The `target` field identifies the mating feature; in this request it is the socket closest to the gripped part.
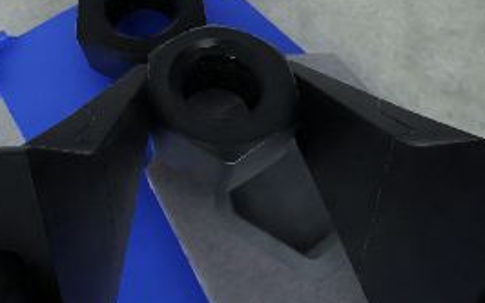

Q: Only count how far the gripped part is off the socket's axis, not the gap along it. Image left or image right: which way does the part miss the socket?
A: Image left
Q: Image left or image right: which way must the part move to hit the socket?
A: Image right
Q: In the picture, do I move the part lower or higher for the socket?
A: Move it lower in the picture.
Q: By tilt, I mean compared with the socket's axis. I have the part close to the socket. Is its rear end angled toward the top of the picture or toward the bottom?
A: Top
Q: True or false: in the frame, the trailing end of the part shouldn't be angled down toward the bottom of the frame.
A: False
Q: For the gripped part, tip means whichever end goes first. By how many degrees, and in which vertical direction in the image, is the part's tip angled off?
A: 9° down
